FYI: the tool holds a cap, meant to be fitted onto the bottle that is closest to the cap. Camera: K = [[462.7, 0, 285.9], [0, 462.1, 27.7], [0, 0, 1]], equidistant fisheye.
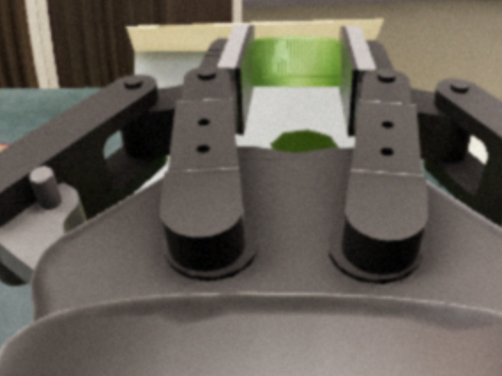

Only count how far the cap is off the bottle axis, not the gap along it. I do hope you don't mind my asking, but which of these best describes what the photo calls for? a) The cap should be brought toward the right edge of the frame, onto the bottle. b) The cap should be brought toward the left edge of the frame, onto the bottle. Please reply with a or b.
a

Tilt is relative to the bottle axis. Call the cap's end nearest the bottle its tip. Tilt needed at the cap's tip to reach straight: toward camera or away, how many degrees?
Away, 24.9°
